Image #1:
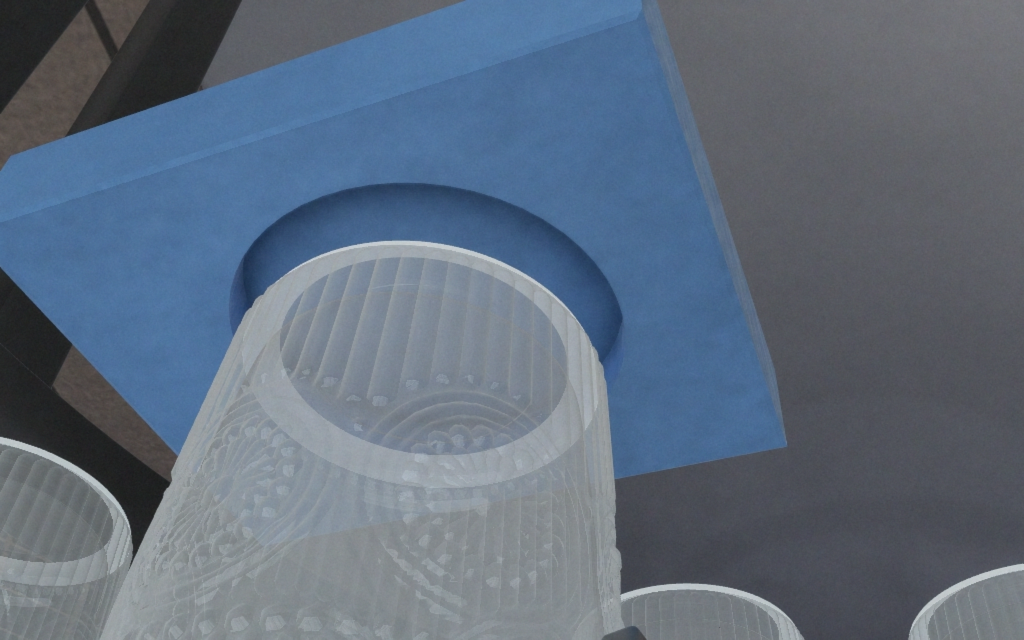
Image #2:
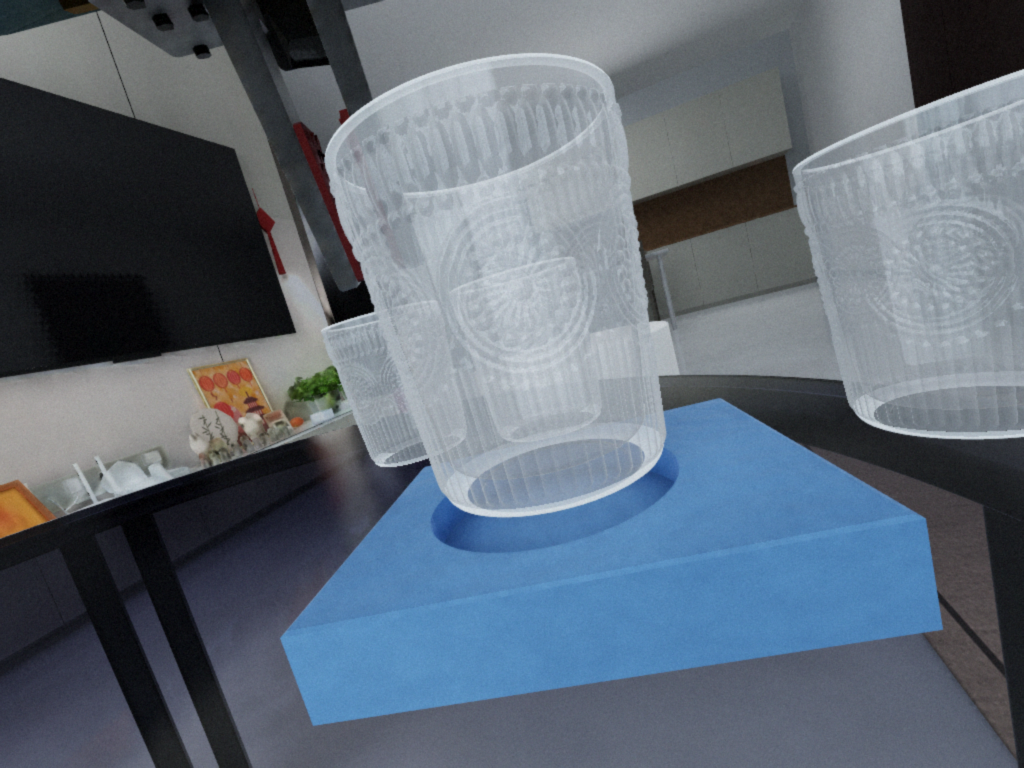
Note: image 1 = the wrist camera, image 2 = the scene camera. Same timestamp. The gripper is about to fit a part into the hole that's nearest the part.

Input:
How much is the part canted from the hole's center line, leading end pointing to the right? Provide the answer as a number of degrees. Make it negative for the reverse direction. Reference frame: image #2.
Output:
-0.9
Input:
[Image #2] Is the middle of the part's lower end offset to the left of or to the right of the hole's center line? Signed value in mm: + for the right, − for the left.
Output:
2
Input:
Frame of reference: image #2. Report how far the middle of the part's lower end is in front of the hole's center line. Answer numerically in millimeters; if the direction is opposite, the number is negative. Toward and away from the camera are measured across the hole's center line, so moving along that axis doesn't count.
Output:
-3
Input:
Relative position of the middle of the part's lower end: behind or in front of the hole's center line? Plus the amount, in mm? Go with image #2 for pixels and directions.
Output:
behind, 3 mm
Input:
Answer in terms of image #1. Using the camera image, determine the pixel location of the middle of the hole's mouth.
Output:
[427, 341]
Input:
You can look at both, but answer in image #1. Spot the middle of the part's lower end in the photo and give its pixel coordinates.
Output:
[423, 365]
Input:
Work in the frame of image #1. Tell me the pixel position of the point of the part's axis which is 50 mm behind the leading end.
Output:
[382, 603]
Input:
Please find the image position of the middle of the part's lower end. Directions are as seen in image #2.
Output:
[554, 470]
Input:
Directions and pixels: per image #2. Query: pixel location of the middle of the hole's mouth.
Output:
[550, 483]
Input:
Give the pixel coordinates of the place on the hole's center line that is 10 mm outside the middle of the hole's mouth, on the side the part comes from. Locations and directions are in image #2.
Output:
[542, 452]
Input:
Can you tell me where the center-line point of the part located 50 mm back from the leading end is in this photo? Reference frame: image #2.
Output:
[513, 308]
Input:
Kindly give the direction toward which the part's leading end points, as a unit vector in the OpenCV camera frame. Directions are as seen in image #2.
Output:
[0.25, 0.96, 0.13]
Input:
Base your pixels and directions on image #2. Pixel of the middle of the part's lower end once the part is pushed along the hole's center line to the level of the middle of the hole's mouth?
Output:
[556, 478]
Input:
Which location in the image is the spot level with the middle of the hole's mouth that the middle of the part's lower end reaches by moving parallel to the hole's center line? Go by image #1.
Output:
[425, 354]
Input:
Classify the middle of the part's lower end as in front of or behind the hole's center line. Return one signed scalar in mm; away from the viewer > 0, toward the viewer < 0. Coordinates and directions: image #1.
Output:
3
